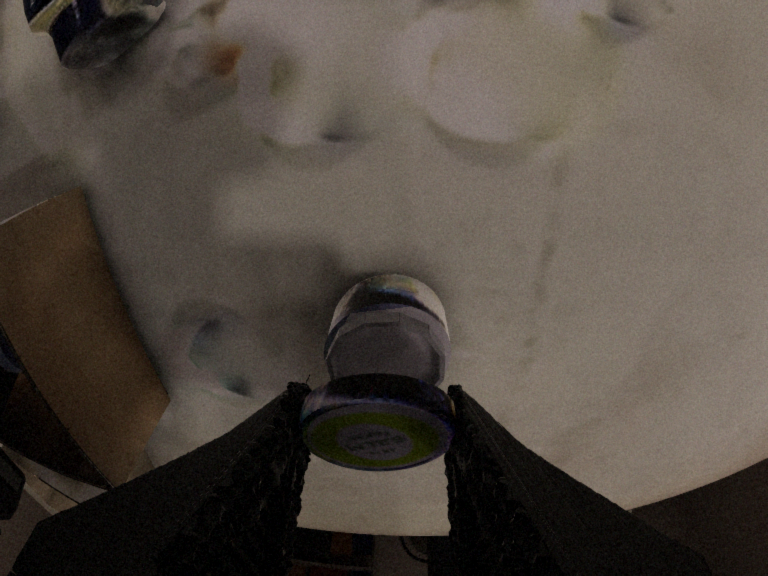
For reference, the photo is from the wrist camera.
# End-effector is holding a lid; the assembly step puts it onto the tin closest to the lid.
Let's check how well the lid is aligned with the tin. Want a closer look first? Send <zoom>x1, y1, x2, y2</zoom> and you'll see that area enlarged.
<zoom>240, 300, 480, 540</zoom>
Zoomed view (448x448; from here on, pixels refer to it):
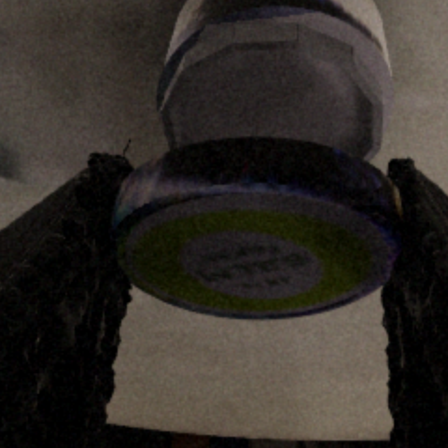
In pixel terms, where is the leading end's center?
[255, 224]
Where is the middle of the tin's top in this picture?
[272, 131]
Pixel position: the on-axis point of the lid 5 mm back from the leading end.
[254, 254]
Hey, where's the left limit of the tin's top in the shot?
[160, 123]
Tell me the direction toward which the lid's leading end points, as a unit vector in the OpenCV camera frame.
[0.02, -0.62, 0.79]
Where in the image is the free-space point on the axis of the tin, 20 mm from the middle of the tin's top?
[266, 230]
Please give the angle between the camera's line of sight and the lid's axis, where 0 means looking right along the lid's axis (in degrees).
59°
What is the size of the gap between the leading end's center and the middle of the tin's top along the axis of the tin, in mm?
17.0 mm
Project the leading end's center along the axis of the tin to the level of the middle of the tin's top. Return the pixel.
[261, 142]
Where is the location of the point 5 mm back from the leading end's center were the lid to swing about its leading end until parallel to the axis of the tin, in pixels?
[253, 251]
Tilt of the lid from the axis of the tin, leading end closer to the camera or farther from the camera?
closer
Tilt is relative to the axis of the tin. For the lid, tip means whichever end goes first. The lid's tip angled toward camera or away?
toward
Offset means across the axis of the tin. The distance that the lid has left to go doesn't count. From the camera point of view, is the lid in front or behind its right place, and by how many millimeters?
Behind, 2.5 mm
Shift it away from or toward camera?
Toward
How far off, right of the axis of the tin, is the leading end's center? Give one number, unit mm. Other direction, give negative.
-1.6
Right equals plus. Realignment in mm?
1.6 mm
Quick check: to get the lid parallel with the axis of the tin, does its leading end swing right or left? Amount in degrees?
right, 1°
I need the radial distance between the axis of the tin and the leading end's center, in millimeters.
3.0 mm
